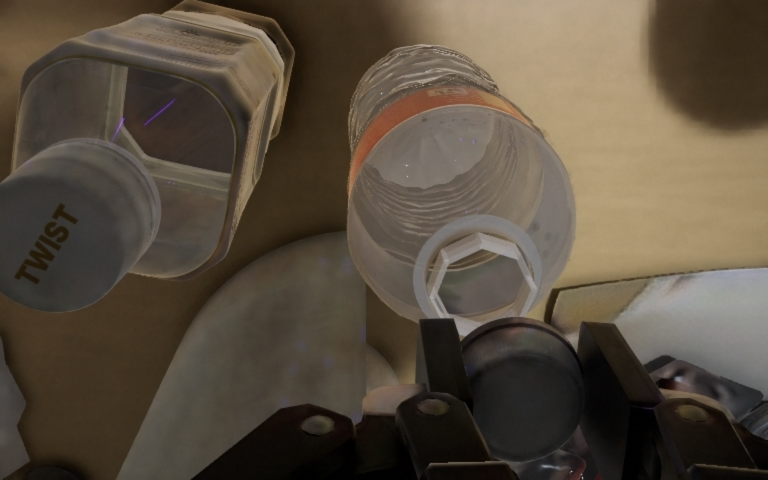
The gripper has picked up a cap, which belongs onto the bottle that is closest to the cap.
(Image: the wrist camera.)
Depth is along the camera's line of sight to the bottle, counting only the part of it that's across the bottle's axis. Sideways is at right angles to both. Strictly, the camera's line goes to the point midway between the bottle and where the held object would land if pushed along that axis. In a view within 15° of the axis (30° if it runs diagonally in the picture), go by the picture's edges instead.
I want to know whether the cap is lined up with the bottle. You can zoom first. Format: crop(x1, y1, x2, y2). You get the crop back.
crop(360, 150, 690, 480)
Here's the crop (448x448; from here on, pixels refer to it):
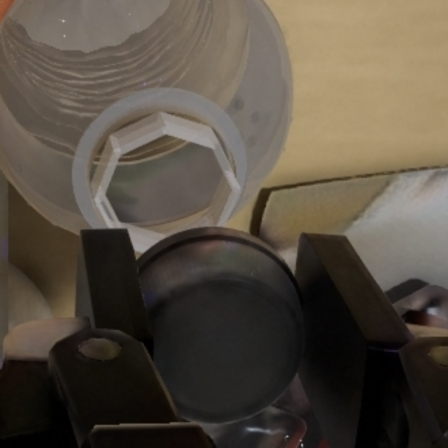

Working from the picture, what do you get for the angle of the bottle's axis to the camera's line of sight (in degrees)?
26°

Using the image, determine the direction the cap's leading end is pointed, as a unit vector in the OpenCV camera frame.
[-0.01, -0.31, 0.95]

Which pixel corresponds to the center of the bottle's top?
x=167, y=194

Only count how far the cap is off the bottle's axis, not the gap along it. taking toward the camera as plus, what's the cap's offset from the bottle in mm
-14 mm

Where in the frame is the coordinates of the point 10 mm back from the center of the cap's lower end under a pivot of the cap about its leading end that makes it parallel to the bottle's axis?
x=219, y=348

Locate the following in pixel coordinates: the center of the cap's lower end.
x=207, y=314

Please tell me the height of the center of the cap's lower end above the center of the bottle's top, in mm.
17 mm

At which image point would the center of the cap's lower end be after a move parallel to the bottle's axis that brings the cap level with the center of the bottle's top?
x=189, y=262

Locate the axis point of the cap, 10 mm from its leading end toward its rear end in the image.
x=218, y=346

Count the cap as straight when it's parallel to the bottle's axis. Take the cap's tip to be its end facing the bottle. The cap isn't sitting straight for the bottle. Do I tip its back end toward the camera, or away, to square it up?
Away

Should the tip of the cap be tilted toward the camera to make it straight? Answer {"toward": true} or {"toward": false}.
{"toward": true}
